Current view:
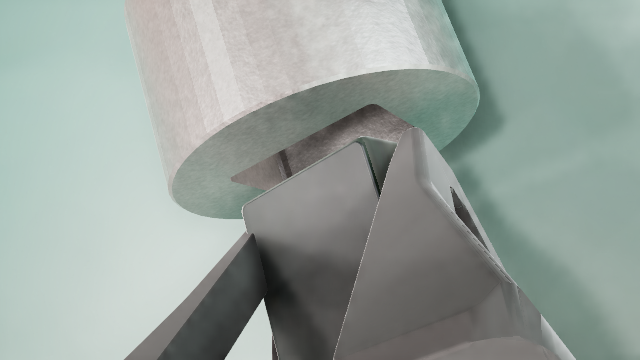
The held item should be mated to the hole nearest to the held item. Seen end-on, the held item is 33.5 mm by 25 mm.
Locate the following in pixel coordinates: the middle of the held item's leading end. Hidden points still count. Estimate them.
[335, 175]

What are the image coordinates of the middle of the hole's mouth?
[327, 155]

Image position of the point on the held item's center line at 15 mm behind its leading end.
[356, 246]

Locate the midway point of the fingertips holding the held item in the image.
[353, 191]

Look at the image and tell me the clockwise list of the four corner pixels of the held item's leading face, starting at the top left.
[236, 204], [361, 130], [434, 147], [315, 210]

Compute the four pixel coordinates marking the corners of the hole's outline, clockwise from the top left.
[225, 179], [373, 101], [423, 132], [292, 197]

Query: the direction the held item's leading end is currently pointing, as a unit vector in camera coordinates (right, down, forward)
[-0.27, -0.91, 0.32]

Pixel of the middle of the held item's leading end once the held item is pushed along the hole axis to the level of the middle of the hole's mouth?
[327, 150]

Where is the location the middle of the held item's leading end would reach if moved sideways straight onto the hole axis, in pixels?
[336, 180]

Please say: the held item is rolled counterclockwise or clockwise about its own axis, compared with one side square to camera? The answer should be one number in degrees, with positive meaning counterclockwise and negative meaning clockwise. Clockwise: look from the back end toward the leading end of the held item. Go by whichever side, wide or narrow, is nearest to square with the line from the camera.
35

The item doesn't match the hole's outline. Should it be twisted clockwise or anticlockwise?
clockwise

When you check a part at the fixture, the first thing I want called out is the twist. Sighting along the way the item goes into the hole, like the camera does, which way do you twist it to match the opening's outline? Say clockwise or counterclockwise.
clockwise

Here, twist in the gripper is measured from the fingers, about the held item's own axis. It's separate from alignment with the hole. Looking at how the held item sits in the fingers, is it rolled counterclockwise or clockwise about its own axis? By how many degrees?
Counterclockwise, 11°

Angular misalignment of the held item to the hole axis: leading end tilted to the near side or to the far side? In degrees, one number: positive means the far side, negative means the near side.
0

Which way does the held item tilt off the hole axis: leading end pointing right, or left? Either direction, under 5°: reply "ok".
ok
